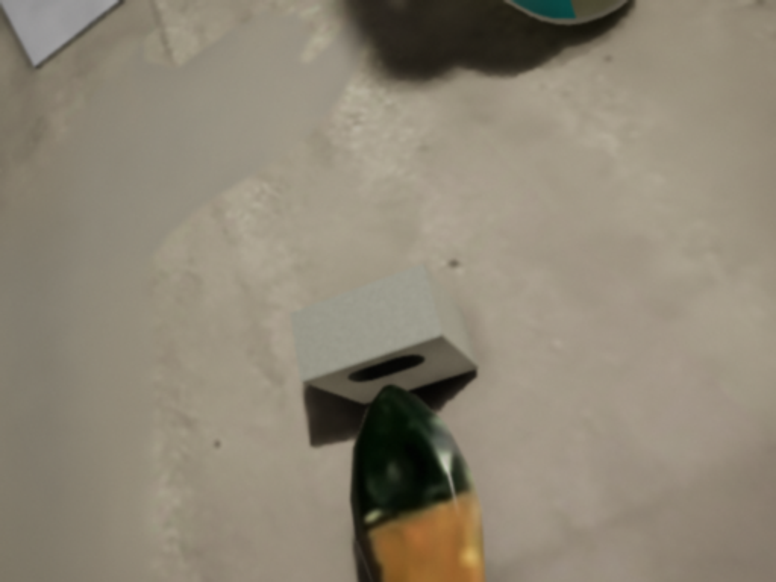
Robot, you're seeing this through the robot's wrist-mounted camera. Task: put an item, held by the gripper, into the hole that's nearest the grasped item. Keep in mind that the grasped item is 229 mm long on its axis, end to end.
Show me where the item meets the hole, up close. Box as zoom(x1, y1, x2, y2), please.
zoom(240, 252, 570, 582)
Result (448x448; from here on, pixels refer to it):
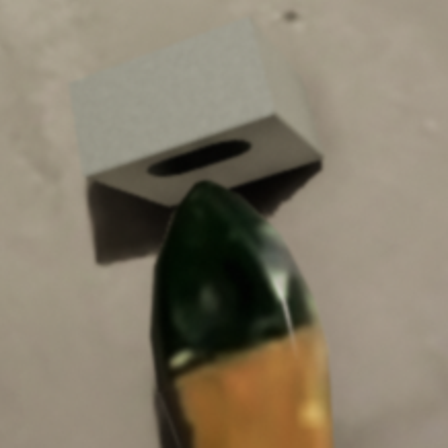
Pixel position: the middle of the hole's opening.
(199, 159)
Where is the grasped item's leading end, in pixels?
(202, 183)
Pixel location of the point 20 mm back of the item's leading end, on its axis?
(221, 270)
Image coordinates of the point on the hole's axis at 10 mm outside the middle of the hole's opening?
(208, 199)
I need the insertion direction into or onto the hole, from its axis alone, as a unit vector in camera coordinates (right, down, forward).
[-0.21, -0.89, 0.41]
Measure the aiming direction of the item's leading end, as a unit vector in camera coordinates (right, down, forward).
[-0.20, -0.89, 0.42]
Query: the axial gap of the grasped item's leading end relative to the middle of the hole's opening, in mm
6.6
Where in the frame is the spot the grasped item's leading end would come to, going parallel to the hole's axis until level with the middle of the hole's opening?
(197, 156)
